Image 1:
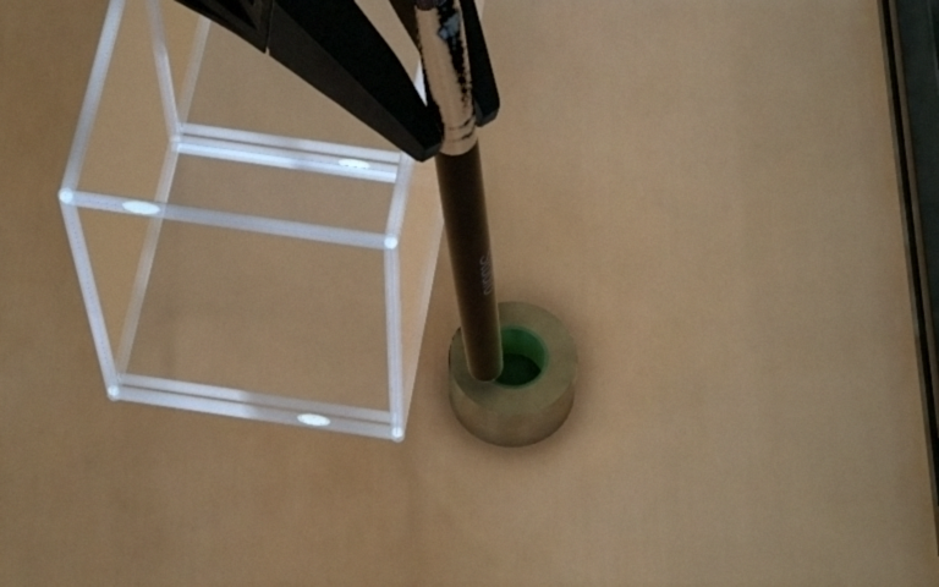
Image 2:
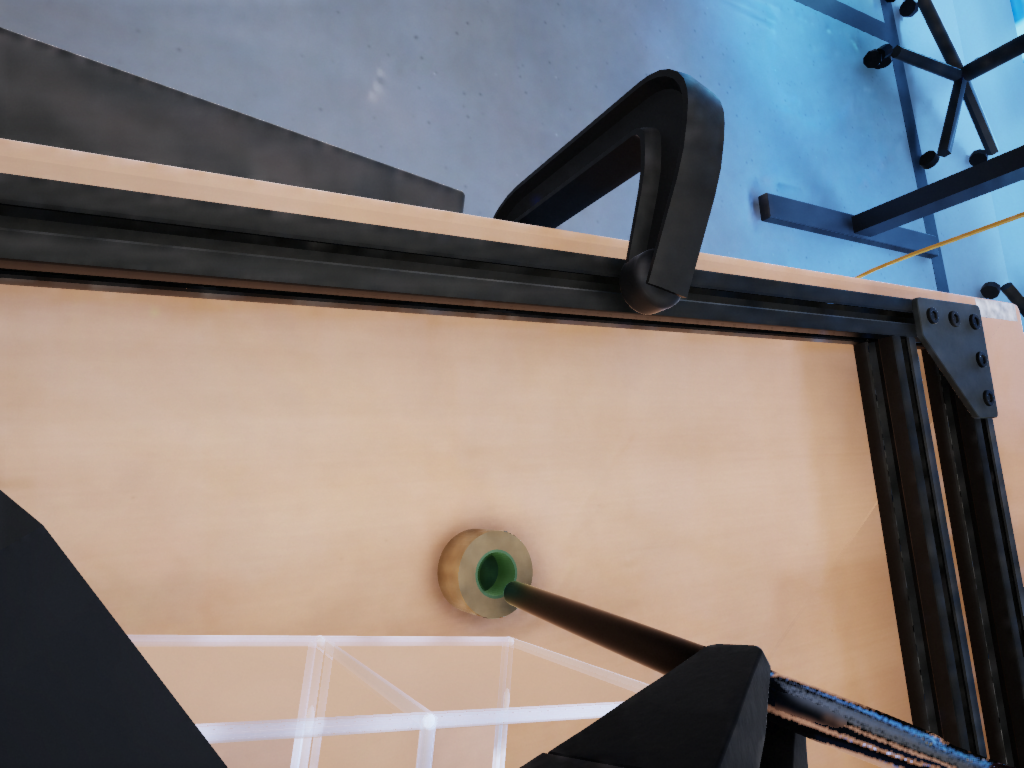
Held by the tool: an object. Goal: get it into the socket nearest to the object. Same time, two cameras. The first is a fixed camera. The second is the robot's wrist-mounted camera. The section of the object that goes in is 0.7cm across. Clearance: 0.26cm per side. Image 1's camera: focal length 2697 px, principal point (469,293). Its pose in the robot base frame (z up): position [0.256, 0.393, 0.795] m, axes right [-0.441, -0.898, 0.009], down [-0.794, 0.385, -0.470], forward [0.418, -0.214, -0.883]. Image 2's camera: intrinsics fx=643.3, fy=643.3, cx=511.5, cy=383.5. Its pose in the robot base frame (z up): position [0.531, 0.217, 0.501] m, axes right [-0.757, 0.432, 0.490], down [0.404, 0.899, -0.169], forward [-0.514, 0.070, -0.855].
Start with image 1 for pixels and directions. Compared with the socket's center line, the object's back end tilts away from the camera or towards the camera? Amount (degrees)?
1° away
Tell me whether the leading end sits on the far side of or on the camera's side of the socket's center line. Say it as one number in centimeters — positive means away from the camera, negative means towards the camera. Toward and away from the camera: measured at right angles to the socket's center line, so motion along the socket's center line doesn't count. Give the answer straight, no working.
-0.38
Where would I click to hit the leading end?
(486,370)
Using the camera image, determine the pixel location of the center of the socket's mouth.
(513,357)
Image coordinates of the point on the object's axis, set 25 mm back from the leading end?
(477,306)
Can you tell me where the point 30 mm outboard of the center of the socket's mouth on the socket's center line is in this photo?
(517,283)
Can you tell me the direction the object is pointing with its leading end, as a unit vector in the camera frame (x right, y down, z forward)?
[0.07, 0.49, 0.87]
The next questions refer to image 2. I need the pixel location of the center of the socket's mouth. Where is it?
(496,573)
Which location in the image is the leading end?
(511,591)
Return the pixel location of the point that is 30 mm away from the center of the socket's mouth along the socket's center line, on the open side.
(552,583)
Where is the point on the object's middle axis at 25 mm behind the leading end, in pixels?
(557,610)
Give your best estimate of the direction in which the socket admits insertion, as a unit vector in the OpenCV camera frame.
[-0.49, 0.17, 0.86]
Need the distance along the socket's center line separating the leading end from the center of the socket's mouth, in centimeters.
0.17
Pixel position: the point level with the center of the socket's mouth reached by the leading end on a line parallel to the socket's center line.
(508,591)
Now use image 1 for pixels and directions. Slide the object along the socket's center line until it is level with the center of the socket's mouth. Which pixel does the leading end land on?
(486,374)
